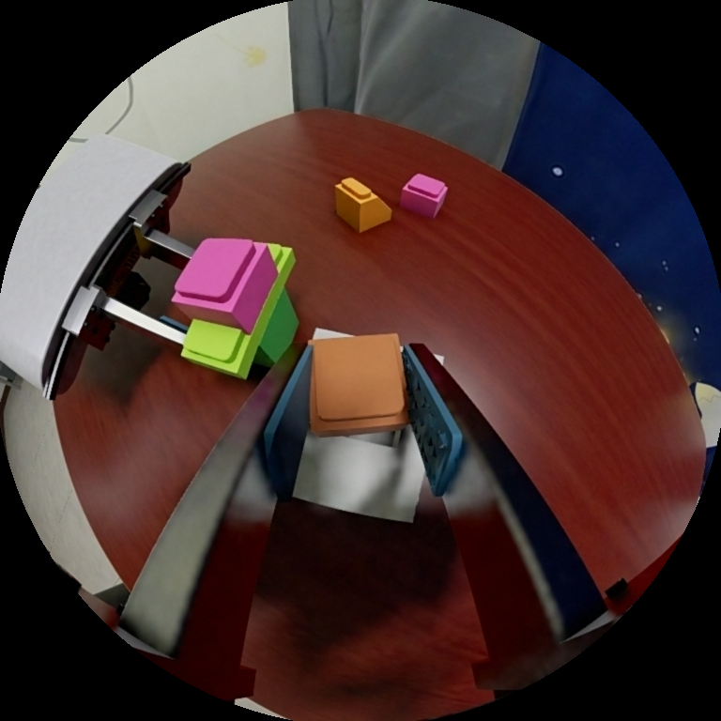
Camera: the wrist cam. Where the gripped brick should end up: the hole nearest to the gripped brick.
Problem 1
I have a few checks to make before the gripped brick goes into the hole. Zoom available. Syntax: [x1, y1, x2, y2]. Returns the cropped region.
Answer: [220, 290, 450, 520]
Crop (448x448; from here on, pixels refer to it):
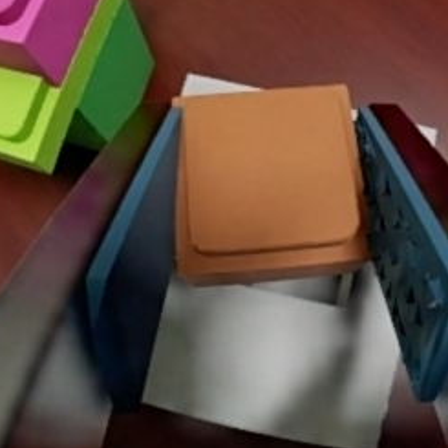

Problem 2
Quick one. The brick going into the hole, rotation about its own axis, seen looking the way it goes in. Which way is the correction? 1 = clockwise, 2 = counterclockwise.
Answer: 1

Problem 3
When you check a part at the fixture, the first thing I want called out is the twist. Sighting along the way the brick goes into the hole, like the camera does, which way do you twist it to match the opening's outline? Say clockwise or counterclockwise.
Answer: clockwise

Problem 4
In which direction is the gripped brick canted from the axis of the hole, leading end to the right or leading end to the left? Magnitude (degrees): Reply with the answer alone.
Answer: 0°

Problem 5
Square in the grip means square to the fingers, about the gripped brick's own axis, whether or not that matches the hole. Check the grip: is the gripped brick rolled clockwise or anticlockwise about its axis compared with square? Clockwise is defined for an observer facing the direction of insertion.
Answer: anticlockwise

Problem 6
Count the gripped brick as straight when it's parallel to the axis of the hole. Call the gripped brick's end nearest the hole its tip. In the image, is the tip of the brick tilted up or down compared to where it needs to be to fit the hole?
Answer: down

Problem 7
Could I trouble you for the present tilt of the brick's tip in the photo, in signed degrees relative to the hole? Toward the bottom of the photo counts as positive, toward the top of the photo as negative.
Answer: +4°
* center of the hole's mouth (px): x=280, y=207
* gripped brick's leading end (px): x=266, y=204
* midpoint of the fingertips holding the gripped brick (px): x=269, y=150
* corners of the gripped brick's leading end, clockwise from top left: x=186, y=138, x=332, y=126, x=353, y=273, x=192, y=287
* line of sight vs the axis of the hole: 11°
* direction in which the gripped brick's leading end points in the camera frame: [-0.03, 0.39, 0.92]

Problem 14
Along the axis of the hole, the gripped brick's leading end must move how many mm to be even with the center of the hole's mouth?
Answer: Hard to tell from nearly end-on: roughly 0 to 10 mm. A side view would settle it.
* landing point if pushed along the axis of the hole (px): x=266, y=206
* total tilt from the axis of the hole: 4°
